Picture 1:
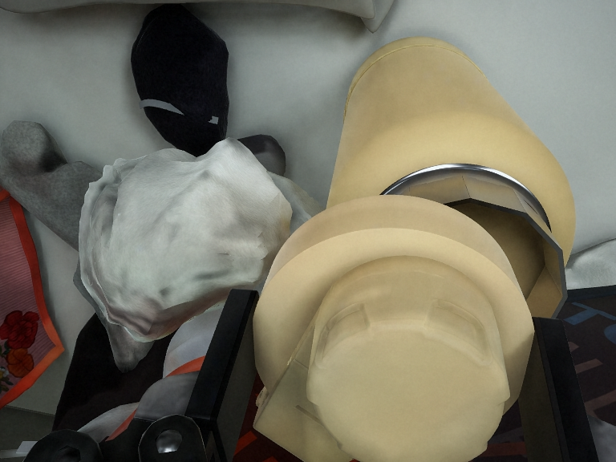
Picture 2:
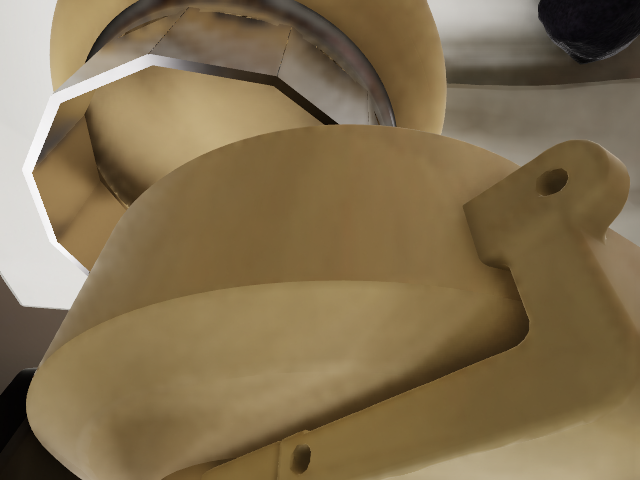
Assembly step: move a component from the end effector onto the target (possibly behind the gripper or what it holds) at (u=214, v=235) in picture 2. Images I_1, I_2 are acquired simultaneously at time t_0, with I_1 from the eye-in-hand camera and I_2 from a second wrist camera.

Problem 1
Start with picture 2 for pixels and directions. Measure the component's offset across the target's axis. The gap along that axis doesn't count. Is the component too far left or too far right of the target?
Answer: right
